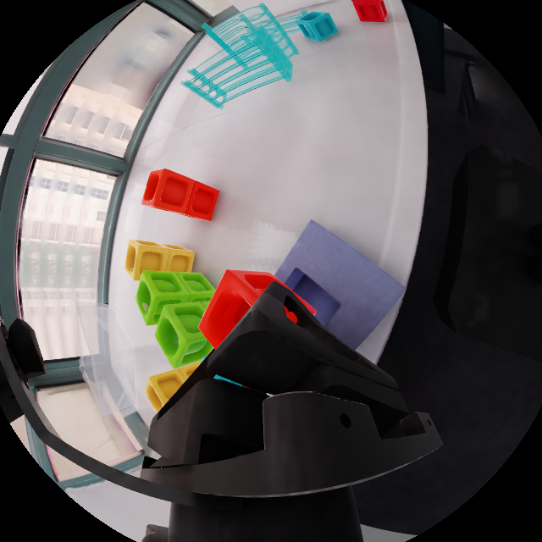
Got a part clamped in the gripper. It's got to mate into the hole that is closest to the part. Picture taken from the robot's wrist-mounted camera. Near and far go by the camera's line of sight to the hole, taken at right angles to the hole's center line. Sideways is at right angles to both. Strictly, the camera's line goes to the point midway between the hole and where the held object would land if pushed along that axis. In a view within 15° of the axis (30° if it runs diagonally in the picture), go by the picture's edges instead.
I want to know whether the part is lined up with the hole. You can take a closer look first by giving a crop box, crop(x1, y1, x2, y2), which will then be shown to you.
crop(250, 240, 420, 410)
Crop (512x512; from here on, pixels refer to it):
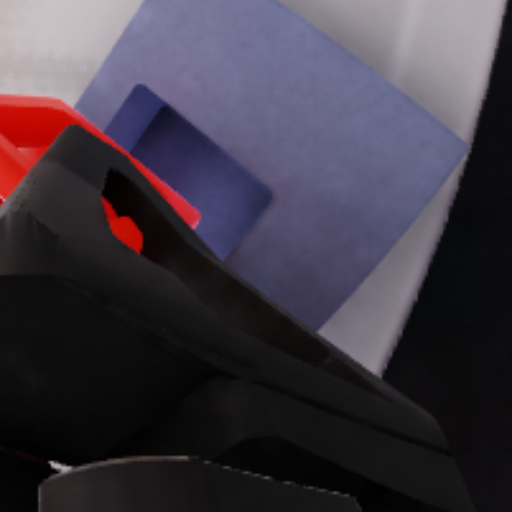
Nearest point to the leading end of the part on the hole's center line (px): [109, 218]
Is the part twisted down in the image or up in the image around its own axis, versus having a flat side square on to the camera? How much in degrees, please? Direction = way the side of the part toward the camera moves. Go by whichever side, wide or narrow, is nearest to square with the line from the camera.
Up, 35°
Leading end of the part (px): [77, 227]
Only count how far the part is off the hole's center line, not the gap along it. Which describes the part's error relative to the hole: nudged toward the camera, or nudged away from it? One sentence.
It's nudged away from the camera.
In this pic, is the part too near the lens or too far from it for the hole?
Too far
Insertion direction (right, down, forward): [0.53, 0.03, 0.85]
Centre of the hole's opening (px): [153, 205]
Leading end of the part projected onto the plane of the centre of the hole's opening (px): [124, 214]
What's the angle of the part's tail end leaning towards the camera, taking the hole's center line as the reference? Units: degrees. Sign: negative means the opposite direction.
1
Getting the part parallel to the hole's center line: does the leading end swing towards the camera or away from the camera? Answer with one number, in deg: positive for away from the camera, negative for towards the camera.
-1
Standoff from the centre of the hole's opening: 24.2 mm
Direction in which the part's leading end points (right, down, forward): [0.52, 0.04, 0.86]
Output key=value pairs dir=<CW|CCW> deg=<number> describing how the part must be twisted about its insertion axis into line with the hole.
dir=CW deg=2
